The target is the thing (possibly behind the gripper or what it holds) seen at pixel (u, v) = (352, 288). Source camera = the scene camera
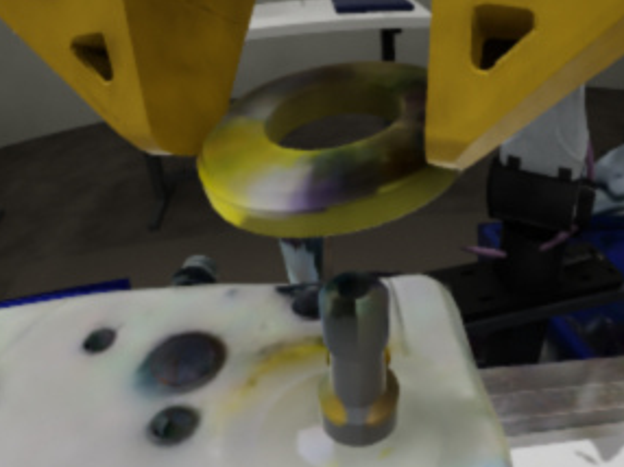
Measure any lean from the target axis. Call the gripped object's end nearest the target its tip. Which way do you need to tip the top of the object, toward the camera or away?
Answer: away
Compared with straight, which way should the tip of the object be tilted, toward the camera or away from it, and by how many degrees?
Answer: Toward the camera, 10°
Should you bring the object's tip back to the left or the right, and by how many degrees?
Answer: The left, 4°
